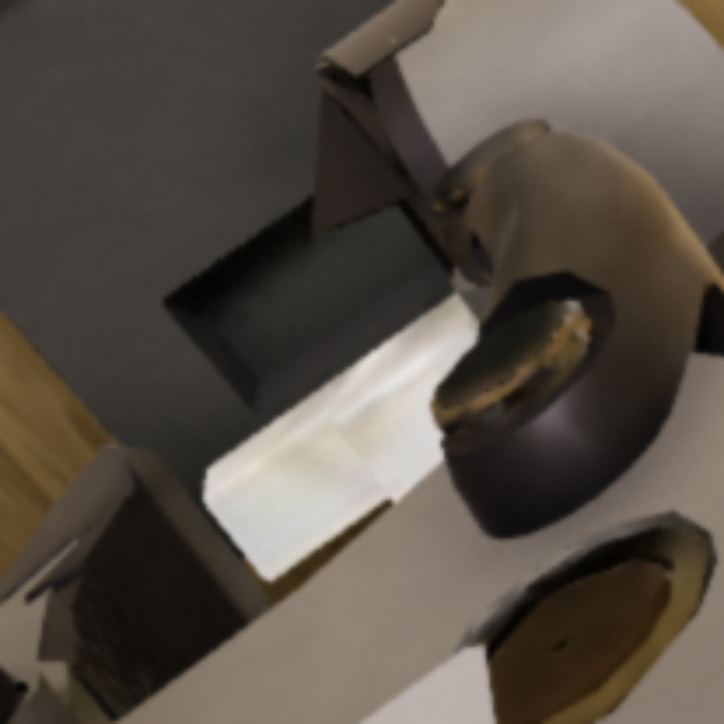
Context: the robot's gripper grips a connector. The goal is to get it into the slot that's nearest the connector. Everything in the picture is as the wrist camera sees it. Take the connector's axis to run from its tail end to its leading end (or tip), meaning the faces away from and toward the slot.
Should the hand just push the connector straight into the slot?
No. Swing the connector's tail end 2 deg to the left and 7 deg further from the camera, pivoting on its leading end. Move the connector 1.5 mm to the left and 11.5 mm nearer to the camera. Then push it straight in.
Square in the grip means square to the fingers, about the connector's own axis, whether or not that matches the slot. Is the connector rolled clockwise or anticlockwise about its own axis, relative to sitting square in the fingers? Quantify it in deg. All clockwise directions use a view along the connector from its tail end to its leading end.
1 deg clockwise
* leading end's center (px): (364, 420)
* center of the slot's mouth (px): (352, 260)
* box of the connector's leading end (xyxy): [204, 287, 524, 552]
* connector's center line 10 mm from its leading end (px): (368, 469)
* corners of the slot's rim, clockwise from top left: (159, 301), (452, 98), (547, 219), (256, 416)
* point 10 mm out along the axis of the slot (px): (349, 316)
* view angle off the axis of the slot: 25 deg
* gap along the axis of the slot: 5.6 mm
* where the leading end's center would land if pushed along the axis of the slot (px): (365, 386)
